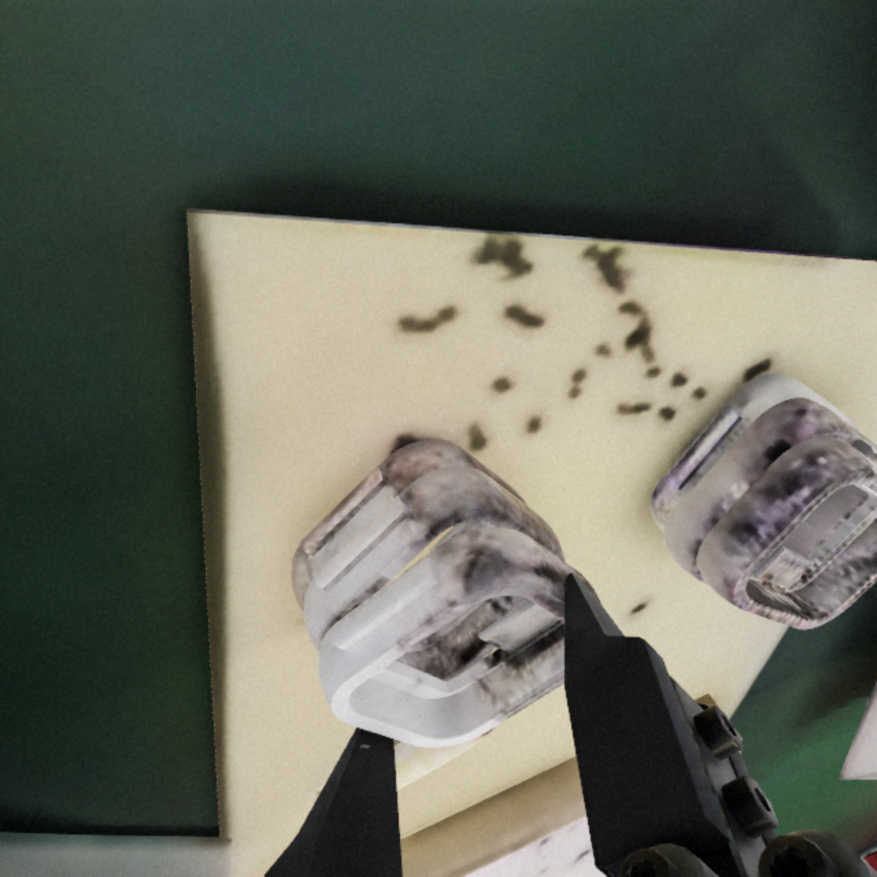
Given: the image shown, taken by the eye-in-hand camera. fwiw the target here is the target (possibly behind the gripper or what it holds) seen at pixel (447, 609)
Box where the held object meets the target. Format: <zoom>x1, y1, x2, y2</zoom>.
<zoom>170, 380, 650, 860</zoom>
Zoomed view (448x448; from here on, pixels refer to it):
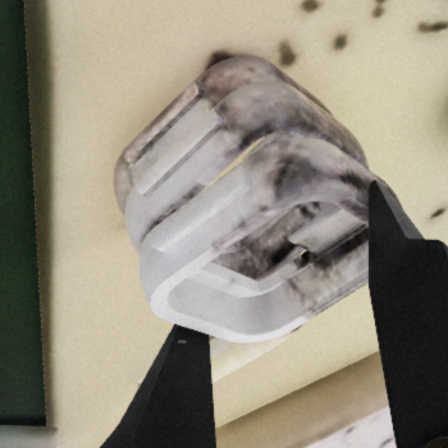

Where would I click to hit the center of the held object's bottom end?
(269, 227)

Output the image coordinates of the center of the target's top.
(259, 214)

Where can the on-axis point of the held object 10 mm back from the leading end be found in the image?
(281, 268)

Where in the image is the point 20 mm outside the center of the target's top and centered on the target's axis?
(293, 291)

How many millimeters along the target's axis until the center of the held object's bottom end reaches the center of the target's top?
3.9 mm

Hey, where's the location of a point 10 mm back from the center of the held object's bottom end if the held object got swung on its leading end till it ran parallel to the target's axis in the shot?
(286, 264)

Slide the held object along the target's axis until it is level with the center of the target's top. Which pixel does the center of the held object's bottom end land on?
(263, 213)

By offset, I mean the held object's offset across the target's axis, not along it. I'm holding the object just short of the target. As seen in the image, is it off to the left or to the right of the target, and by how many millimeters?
To the right, 0.8 mm

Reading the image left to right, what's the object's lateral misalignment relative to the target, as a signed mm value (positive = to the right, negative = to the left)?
+0.8 mm

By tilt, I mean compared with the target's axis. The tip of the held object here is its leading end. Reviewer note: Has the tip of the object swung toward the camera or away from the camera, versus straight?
The tip has swung 3.2° toward the camera.

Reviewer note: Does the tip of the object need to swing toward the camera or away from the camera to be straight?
The tip needs to swing 3.2° away from the camera.

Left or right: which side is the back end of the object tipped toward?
Left

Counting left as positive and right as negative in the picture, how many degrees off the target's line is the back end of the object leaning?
7.2°
